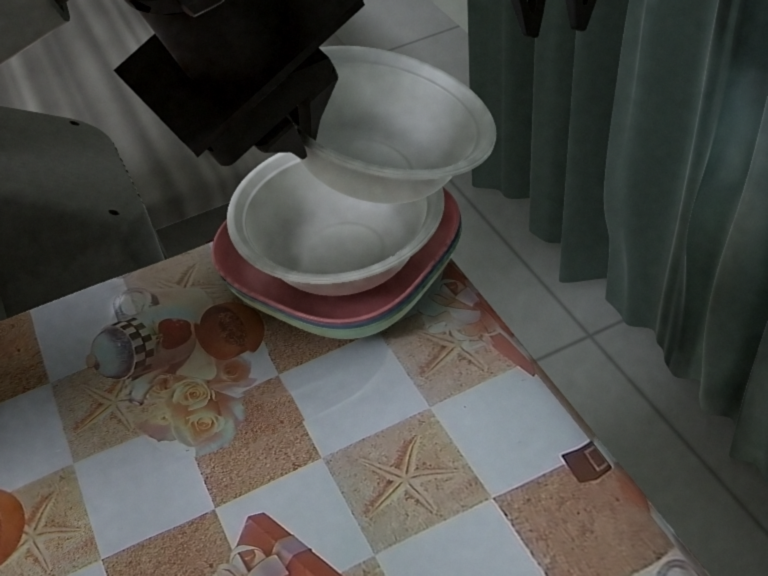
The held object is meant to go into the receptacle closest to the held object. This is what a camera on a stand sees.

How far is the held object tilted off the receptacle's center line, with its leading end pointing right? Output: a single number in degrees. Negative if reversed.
-18

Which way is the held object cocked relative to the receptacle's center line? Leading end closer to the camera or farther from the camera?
closer

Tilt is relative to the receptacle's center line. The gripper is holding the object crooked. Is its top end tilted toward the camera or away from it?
away

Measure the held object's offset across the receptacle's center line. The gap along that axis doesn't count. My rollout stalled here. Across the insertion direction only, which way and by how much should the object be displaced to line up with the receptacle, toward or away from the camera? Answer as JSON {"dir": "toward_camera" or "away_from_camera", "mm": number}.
{"dir": "toward_camera", "mm": 5.2}

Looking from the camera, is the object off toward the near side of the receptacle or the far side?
Far side

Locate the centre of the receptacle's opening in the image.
(334, 201)

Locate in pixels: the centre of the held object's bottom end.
(367, 164)

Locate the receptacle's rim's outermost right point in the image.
(435, 186)

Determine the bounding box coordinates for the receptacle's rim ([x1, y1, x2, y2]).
[234, 139, 436, 273]

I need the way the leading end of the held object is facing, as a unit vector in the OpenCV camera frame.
[-0.22, 0.73, 0.65]

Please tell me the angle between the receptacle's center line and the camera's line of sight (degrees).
50°

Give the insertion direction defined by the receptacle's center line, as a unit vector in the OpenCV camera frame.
[0.09, 0.69, 0.72]

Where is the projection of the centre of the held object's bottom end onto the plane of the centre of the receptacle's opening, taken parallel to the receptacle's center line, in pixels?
(370, 190)
